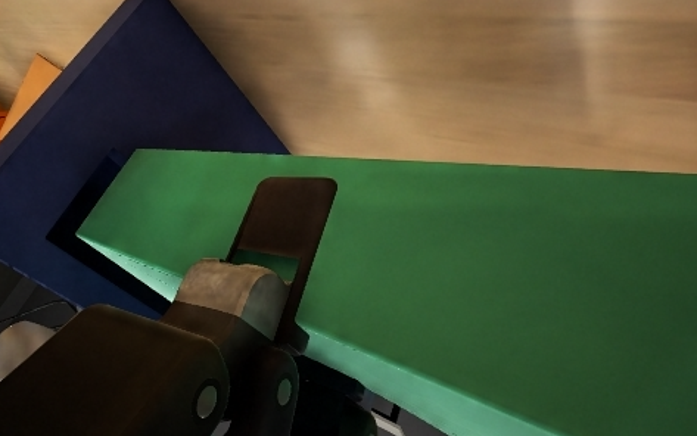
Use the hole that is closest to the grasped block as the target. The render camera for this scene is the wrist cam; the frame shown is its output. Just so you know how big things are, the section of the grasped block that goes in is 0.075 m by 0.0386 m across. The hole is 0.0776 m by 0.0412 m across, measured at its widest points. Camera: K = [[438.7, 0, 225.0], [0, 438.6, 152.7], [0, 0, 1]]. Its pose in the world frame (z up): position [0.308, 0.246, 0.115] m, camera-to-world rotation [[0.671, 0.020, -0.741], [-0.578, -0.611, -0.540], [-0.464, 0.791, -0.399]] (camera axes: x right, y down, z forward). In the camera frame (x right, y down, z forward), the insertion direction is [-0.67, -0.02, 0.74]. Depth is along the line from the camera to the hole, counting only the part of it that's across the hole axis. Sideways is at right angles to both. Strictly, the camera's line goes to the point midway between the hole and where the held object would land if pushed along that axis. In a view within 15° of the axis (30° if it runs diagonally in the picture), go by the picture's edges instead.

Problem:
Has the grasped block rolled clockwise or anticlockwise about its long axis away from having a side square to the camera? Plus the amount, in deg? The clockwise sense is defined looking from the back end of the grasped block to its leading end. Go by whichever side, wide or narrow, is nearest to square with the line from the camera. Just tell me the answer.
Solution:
18 degrees clockwise
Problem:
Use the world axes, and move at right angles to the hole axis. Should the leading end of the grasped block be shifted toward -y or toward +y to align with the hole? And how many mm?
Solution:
3.0 mm +y
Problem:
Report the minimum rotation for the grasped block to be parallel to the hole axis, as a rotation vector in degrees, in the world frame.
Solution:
[0, 0, 0]
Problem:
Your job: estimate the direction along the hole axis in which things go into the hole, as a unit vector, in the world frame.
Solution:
[-1.00, 0.00, 0.00]
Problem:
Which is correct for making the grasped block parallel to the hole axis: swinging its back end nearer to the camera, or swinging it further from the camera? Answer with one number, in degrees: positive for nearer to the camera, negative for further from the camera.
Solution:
0
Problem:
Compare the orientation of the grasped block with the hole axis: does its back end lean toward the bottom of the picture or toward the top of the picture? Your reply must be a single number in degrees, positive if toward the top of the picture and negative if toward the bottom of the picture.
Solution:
0
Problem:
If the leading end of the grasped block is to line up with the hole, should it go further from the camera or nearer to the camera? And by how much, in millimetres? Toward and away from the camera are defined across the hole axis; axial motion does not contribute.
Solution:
4.1 mm nearer
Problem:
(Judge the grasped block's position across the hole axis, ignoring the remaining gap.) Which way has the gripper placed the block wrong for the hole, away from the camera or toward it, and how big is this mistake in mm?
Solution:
Away from the camera, 4.1 mm.
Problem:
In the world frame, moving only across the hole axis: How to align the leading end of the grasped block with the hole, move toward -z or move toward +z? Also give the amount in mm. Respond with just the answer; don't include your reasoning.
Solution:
4.3 mm +z
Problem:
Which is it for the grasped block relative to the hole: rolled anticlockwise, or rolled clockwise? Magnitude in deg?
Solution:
0 degrees
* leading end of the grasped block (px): [170, 241]
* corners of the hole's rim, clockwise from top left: [112, 146], [227, 248], [183, 329], [43, 238]
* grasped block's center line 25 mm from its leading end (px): [210, 253]
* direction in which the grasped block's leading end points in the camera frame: [-0.67, -0.02, 0.74]
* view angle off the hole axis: 35 degrees
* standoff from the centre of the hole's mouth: 7.7 mm
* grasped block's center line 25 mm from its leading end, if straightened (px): [210, 253]
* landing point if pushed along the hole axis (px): [160, 238]
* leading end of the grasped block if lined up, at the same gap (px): [160, 247]
